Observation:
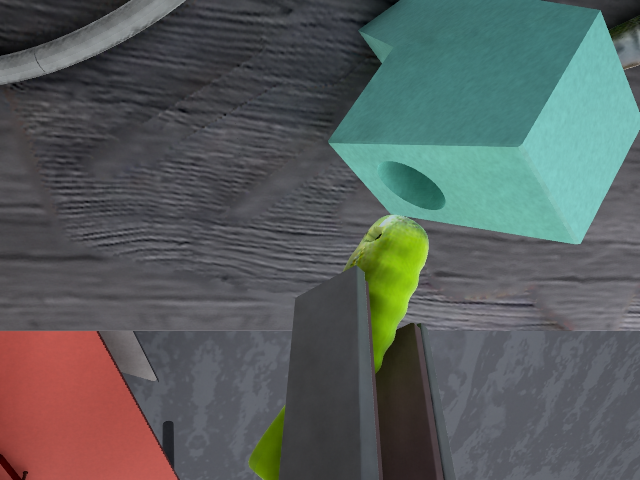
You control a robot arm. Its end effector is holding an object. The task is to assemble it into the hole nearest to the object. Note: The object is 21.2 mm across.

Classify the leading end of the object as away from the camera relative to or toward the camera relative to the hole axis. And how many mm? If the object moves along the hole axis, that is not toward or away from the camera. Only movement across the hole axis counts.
3.4 mm toward

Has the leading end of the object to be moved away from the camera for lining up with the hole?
Yes

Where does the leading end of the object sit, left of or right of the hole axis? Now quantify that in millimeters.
5.0 mm right

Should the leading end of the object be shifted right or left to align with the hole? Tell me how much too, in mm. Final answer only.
5.0 mm left

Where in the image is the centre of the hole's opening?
(410,186)

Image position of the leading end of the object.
(407,223)

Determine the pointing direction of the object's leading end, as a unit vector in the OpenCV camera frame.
[0.46, -0.85, 0.25]

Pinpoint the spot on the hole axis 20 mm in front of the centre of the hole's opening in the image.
(376,240)

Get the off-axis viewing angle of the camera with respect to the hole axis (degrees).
66

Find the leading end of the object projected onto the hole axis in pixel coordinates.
(390,217)

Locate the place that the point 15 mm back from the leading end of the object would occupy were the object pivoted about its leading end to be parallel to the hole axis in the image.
(381,265)
